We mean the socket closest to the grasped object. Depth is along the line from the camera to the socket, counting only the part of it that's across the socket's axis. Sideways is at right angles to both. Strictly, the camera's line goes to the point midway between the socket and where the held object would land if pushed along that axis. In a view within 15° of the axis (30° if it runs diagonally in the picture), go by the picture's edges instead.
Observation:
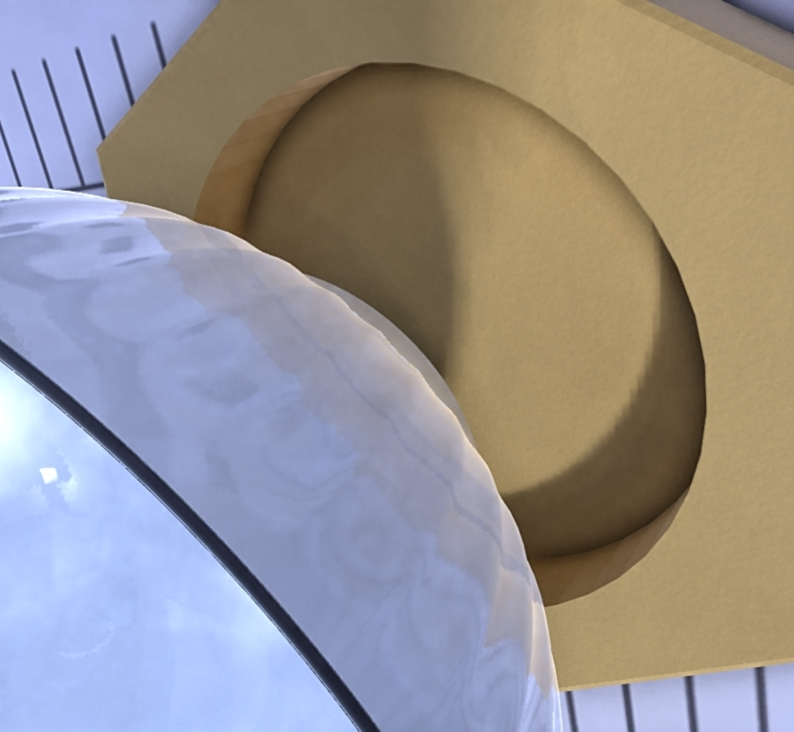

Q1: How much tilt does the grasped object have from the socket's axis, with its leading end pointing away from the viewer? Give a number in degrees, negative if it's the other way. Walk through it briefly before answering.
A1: If it were straight, the grasped object would be seen about 46° from end-on
It's seen about 53° from end-on
Its back end leans 53 - 46 = 7° away from the viewer, so its leading end points toward the viewer
Answer: -7
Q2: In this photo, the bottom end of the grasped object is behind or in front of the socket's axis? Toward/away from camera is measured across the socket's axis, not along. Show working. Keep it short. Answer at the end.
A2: Leading end at (320,429), socket at (401,364)
Gap along the axis ≈ 6.2 mm
Pushed straight in, it lands at (343,412)
Its miss has a component of 74.8 px away from the viewer
Scale that way ≈ 4.91 px/mm
Offset = 74.8 / 4.91 = 15.2 mm
Answer: Behind
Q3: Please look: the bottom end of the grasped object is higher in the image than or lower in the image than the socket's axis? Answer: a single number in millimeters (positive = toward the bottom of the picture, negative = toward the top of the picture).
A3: 0.5
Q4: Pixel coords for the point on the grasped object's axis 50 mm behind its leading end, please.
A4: (71,671)
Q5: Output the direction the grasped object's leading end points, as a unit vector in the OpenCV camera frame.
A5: [0.57, -0.51, 0.64]
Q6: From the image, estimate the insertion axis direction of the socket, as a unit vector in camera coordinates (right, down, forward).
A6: [0.57, -0.39, 0.72]
